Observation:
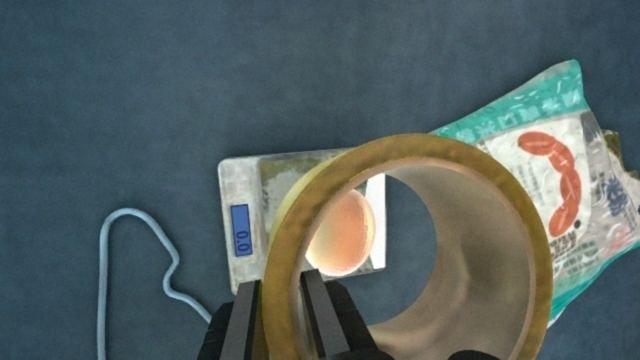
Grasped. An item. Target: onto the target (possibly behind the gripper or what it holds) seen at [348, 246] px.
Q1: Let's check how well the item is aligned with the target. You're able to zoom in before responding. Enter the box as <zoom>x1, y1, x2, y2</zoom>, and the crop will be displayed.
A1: <zoom>180, 70, 470, 360</zoom>
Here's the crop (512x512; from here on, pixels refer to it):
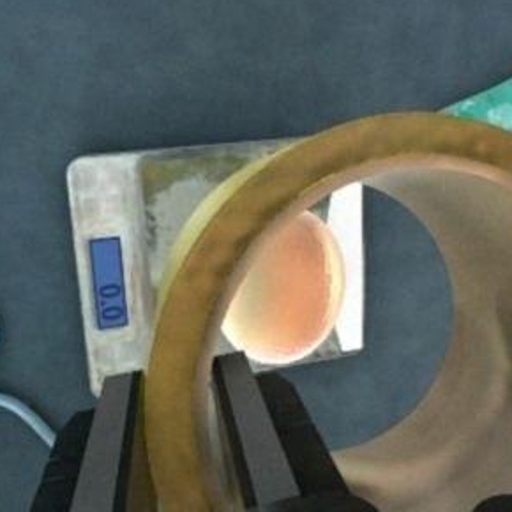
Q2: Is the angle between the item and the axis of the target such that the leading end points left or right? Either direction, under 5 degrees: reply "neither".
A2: neither
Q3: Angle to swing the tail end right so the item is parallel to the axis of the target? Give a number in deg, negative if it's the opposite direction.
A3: +1.6
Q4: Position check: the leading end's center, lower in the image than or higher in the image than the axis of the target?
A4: Higher
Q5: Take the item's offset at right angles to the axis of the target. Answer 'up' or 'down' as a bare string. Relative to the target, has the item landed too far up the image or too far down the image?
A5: up
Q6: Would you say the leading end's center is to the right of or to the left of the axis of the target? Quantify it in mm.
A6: 5.4 mm right
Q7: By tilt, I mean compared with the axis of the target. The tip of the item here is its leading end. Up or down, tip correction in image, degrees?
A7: Up 9.2°
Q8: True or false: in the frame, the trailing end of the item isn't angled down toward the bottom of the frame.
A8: True
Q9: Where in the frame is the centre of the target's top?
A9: (297, 311)
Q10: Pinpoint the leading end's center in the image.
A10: (330, 315)
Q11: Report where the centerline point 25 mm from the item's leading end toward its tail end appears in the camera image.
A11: (366, 342)
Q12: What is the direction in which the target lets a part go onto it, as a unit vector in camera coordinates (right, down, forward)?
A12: [-0.20, -0.15, 0.97]
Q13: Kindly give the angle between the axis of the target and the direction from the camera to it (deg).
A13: 29.5
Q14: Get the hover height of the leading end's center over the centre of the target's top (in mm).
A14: 14.9
